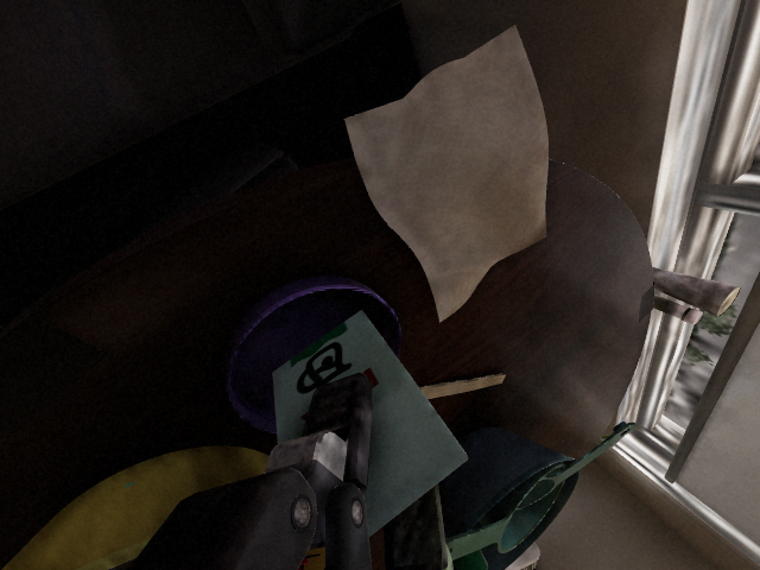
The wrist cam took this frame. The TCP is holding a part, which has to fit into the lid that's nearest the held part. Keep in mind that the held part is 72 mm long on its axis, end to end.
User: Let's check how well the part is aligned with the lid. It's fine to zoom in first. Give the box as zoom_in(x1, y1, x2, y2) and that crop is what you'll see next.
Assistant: zoom_in(130, 230, 470, 570)
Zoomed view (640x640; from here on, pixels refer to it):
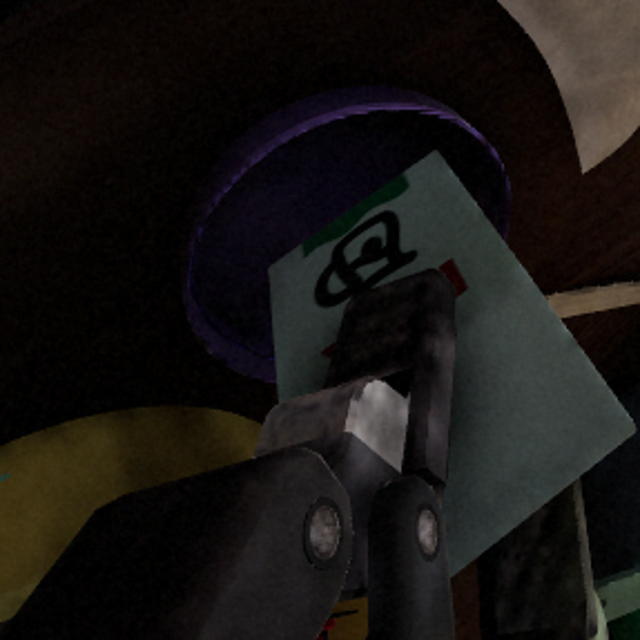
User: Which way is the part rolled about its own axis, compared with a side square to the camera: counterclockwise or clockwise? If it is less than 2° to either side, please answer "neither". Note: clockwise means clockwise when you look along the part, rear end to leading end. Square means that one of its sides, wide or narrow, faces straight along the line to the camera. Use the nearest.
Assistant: counterclockwise
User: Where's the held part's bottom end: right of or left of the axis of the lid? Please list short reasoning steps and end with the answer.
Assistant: Leading end at (405, 268), lid at (367, 257)
Gap along the axis ≈ 10.3 mm
Pushed straight in, it lands at (392, 245)
Its miss has a component of 26.9 px right
Scale that way ≈ 3.64 px/mm
Offset = 26.9 / 3.64 = 7.4 mm
Final answer: right
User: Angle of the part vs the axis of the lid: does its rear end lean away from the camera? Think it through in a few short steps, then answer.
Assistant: If it were straight, the part would be seen about 46° from end-on
It's seen about 38° from end-on
Its rear end leans 46 - 38 = 8° toward the camera, so its leading end points away from the camera
Final answer: no
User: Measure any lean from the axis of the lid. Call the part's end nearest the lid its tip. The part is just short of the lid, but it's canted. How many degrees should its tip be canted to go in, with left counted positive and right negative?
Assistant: +5°
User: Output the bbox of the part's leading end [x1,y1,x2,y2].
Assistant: [266, 146, 521, 377]
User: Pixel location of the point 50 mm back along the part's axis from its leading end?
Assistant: (466, 413)
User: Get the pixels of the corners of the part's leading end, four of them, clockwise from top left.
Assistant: (266, 266), (436, 146), (521, 269), (377, 377)
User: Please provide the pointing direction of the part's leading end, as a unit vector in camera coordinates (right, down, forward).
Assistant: [-0.34, -0.33, 0.88]
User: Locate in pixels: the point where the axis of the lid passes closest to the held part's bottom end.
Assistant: (380, 280)
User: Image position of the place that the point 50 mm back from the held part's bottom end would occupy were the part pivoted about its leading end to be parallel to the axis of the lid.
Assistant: (494, 423)
